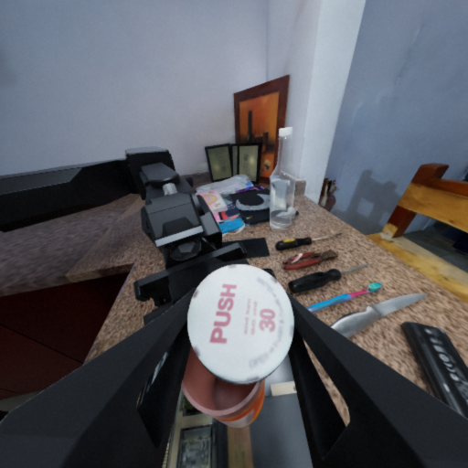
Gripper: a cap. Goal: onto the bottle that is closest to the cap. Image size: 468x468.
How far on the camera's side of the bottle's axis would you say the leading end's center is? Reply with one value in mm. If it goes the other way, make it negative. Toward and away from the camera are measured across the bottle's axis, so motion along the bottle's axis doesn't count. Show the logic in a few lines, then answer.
Leading end at x=239, y=316, bottle at x=221, y=348
Gap along the axis ≈ 8.6 mm
Pushed straight on, it lands at x=241, y=323
Its miss has a component of 16.2 px further from the camera
Scale that way ≈ 1.8 px/mm
Offset = 16.2 / 1.8 = 9.0 mm
=> -9.0
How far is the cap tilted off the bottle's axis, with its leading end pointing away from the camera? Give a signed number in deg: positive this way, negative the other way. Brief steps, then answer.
Leading end at x=239, y=316
10 mm back along its center line: x=240, y=311
If it were straight, that would be at x=238, y=307
The difference has a component of 4.0 px nearer to the camera
At about 1.74 px/mm, that's 4.0 / 1.74 = 2.3 mm
Its top leans asin(2.3 / 10) = 13° that way, so its leading end points further from the camera
=> +13
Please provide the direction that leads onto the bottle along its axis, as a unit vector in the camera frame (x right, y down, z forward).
[0.11, 0.81, 0.58]
